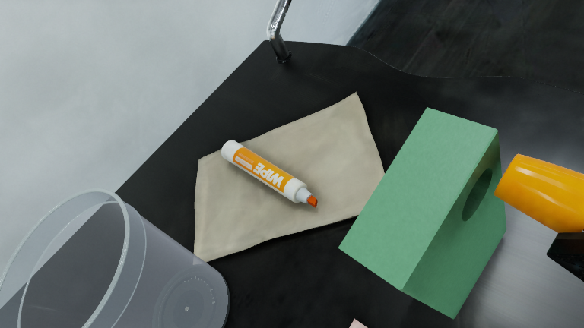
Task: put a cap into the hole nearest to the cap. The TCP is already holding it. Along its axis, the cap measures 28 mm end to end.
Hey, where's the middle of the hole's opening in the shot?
(477, 194)

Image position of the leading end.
(504, 174)

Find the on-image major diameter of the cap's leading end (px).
49 px

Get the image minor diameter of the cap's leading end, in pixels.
3 px

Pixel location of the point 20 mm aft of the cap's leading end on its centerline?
(576, 205)

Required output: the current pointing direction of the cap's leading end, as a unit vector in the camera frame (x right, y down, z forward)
[-0.74, -0.44, 0.50]

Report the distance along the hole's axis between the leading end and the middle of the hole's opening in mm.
6.5 mm

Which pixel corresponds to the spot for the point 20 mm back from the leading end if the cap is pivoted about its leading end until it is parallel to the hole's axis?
(578, 202)

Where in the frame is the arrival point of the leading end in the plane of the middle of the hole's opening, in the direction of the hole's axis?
(484, 166)

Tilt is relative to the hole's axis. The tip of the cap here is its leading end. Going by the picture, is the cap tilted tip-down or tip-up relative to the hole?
tip-up

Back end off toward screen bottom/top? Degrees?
Toward screen bottom, 3°

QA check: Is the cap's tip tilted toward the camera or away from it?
The tip is tilted 8° toward the camera.

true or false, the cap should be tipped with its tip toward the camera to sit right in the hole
false

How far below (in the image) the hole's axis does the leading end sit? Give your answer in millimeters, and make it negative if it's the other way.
-9.8

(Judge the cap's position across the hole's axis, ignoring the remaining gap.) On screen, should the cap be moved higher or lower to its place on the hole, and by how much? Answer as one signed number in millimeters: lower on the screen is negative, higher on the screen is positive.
-9.8 mm

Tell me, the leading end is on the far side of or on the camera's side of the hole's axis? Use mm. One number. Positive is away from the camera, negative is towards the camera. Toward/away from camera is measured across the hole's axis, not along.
-9.2

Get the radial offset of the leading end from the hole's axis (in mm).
13.4 mm
